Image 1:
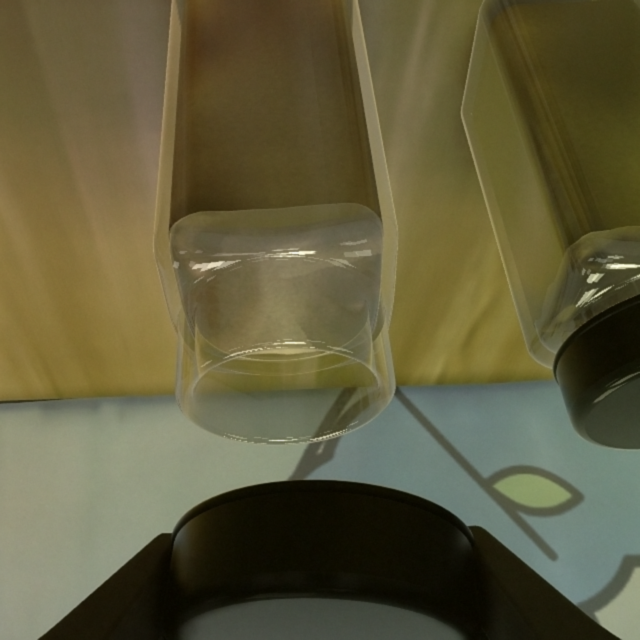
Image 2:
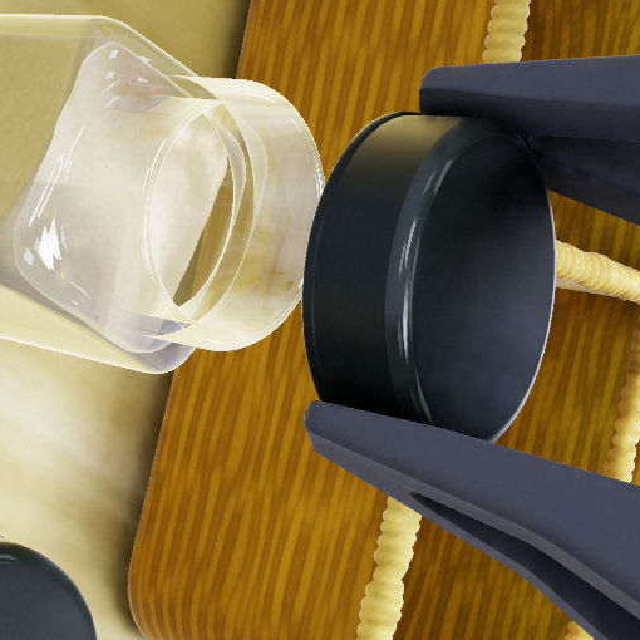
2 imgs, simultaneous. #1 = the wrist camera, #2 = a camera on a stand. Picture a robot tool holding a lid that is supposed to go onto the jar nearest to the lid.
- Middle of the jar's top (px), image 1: (287, 402)
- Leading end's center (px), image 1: (323, 550)
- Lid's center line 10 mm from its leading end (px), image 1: (321, 621)
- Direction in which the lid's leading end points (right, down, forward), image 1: [0.03, -0.76, 0.65]
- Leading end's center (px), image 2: (395, 282)
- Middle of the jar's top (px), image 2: (240, 219)
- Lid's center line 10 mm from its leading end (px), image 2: (463, 289)
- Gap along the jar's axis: 27 mm
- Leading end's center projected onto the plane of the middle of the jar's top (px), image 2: (248, 257)
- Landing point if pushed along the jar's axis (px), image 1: (310, 388)
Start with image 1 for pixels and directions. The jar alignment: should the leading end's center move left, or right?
Left
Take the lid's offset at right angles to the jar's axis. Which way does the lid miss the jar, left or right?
right
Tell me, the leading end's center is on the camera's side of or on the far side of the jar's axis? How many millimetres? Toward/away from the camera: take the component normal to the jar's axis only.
Camera's side, 4 mm
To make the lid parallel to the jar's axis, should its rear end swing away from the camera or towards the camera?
Away
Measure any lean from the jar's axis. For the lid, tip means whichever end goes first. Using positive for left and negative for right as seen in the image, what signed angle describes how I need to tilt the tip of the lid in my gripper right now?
6°
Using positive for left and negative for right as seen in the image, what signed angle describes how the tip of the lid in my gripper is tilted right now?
-6°
